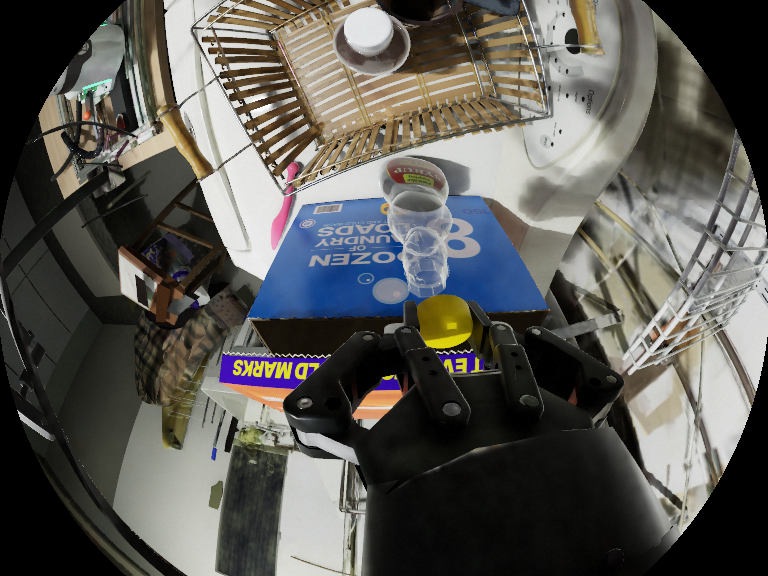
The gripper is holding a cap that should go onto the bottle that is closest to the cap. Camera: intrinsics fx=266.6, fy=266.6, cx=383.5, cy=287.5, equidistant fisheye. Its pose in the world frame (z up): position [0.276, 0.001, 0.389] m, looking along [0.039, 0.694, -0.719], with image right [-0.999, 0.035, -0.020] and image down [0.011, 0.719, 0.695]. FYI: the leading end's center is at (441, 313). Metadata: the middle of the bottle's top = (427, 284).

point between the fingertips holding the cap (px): (439, 313)
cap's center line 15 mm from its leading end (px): (445, 332)
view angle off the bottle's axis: 44°
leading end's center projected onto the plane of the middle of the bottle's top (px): (434, 274)
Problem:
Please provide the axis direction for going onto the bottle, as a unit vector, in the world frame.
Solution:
[0.00, 0.00, -1.00]
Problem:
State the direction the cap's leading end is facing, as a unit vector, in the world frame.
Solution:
[0.01, 0.02, -1.00]
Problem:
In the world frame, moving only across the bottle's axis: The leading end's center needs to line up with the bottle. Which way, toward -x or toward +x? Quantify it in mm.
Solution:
+x, 5 mm
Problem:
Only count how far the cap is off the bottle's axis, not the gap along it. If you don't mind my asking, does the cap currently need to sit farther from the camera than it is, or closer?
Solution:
farther
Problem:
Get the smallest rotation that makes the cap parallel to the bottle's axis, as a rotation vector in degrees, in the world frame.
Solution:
[-1, 1, 0]
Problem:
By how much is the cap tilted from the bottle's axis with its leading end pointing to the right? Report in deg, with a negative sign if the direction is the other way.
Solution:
-1
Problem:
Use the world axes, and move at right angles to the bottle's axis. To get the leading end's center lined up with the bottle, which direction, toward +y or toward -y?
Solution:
+y
